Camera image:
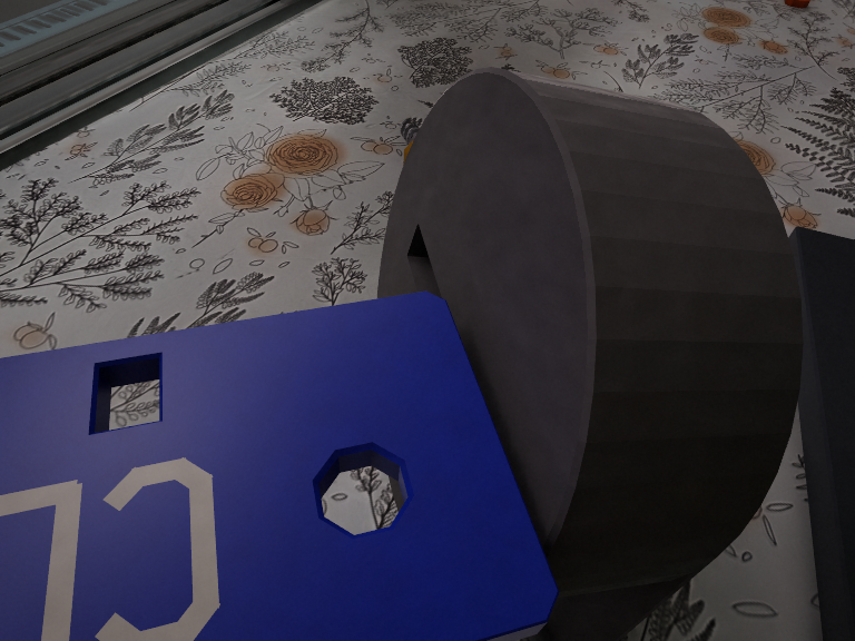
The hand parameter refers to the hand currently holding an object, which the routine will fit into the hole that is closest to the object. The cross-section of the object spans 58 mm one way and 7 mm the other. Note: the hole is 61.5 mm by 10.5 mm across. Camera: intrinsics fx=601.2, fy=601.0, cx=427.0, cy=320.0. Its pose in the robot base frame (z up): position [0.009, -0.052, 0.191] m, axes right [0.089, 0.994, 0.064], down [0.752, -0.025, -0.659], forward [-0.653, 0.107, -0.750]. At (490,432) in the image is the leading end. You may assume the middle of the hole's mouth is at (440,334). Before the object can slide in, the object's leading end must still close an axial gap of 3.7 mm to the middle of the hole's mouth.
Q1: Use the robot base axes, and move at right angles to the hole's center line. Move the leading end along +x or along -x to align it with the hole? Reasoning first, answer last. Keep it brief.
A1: Move toward the bottom of the picture ≈ -17.9 mm, along [0.81, -0.03, -0.59]
Move to the far side ≈ 30.6 mm, along [-0.57, -0.25, -0.78]
x: -17.9 × 0.81 + 30.6 × -0.57 = -31.9 mm
Final answer: -x
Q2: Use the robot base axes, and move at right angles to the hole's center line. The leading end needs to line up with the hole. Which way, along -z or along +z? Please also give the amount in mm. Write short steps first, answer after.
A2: Move toward the bottom of the picture ≈ -17.9 mm, along [0.81, -0.03, -0.59]
Move to the far side ≈ 30.6 mm, along [-0.57, -0.25, -0.78]
z: -17.9 × -0.59 + 30.6 × -0.78 = -13.3 mm
Final answer: 13.3 mm -z
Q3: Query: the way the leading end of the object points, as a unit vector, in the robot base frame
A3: [-0.18, 0.98, 0.00]
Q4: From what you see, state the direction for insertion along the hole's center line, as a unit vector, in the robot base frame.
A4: [-0.12, 0.97, -0.22]
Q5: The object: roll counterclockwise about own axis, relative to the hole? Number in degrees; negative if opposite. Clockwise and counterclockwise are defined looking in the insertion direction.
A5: -1
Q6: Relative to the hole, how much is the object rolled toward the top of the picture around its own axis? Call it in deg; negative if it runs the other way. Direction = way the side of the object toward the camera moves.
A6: -1
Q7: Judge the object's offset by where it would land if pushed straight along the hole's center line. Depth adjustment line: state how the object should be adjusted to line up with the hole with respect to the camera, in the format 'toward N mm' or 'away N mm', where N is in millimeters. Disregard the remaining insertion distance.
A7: away 30.6 mm
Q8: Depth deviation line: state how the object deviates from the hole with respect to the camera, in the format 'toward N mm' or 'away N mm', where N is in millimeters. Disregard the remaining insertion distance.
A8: toward 30.6 mm
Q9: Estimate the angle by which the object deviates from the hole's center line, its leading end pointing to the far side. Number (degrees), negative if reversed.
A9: -8
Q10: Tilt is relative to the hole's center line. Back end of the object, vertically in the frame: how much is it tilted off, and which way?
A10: 10°, down
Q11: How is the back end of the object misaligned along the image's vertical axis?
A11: Tilted down
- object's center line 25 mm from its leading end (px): (335,465)
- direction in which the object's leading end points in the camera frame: [0.96, -0.16, 0.22]
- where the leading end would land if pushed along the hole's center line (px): (510,431)
